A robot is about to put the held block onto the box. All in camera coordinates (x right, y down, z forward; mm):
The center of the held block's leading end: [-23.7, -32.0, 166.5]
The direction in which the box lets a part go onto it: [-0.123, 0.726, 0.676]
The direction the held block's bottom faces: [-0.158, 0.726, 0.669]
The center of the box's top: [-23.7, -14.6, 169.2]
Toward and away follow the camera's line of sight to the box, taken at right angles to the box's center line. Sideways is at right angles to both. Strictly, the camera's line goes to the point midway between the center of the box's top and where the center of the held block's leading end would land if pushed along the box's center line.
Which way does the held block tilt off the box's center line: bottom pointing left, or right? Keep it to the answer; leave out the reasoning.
Left
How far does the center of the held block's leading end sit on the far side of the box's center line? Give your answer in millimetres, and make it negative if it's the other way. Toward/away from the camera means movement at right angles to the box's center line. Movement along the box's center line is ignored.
10.0
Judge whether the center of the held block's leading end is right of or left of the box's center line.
Left
